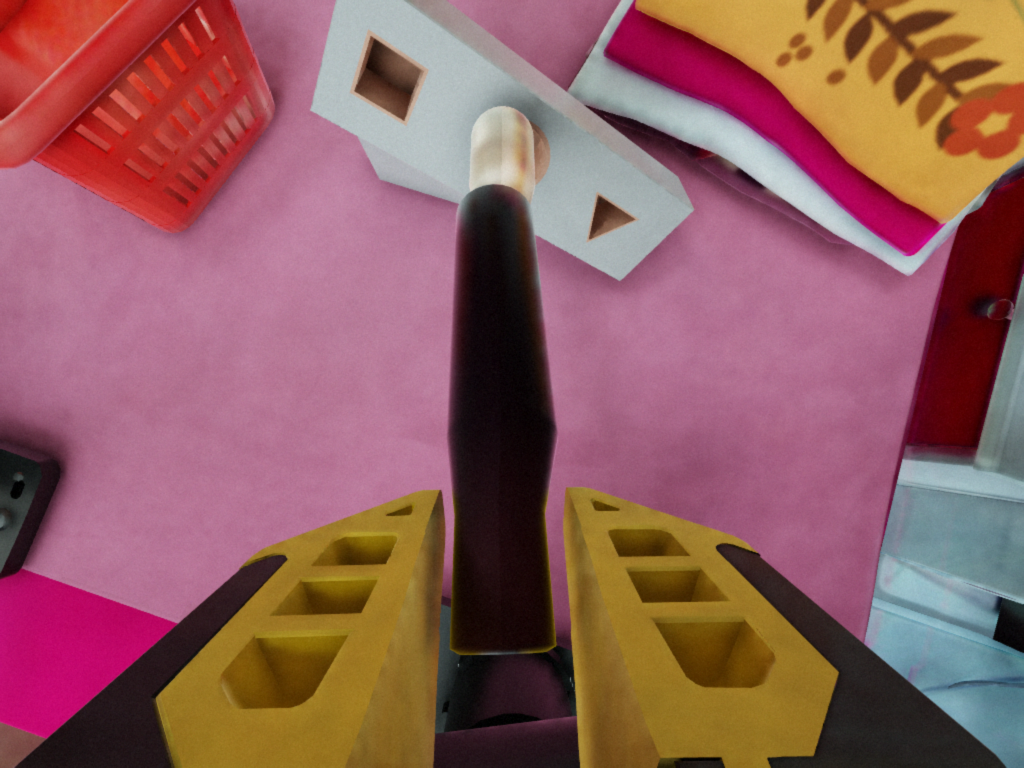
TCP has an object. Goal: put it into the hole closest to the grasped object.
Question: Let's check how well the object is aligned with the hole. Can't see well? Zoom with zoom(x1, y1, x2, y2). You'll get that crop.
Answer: zoom(280, 0, 700, 420)
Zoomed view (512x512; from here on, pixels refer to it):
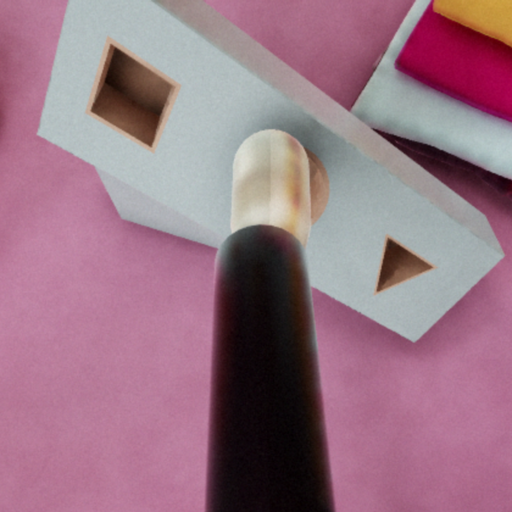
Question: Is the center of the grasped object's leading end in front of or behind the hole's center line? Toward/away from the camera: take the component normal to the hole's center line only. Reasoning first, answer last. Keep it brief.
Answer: Leading end at [270, 168], hole at [283, 193]
Gap along the axis ≈ 15.7 mm
Pushed straight in, it lands at [270, 146]
Its miss has a component of 48.3 px toward the viewer
Scale that way ≈ 3.11 px/mm
Offset = 48.3 / 3.11 = 15.5 mm
=> in front
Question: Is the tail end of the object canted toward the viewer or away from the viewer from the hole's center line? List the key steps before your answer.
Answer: If it were straight, the object would be seen about 24° from end-on
It's seen about 25° from end-on
Its tail end leans 25 - 24 = 1° away from the viewer, so its leading end points toward the viewer
=> away
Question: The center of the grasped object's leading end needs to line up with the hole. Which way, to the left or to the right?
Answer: right
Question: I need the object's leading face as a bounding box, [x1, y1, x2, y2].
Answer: [233, 127, 308, 205]
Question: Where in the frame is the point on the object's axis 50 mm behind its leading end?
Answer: [275, 266]
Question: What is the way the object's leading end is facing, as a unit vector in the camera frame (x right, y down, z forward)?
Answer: [-0.04, -0.82, 0.57]
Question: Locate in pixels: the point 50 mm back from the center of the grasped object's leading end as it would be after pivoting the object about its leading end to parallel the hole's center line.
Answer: [273, 260]
